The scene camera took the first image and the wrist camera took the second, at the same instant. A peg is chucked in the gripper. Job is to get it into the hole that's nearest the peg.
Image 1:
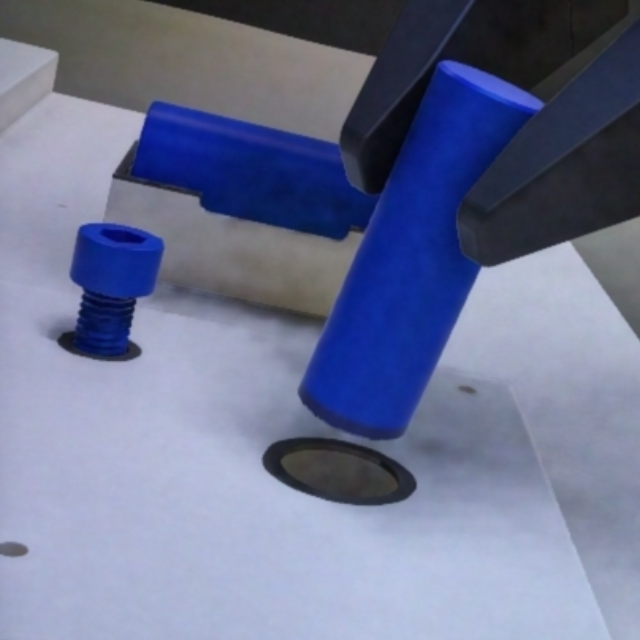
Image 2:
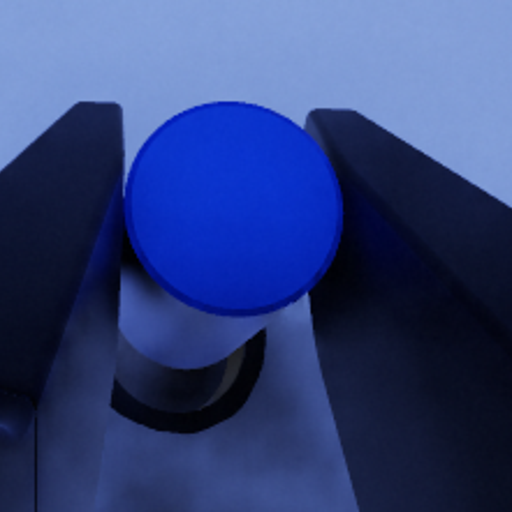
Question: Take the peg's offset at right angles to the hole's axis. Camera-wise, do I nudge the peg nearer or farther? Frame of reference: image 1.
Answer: farther

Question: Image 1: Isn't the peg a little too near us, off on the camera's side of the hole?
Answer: Yes

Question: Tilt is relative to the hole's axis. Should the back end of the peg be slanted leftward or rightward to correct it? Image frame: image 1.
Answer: It should be slanted leftward.

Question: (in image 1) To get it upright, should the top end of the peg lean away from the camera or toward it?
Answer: away
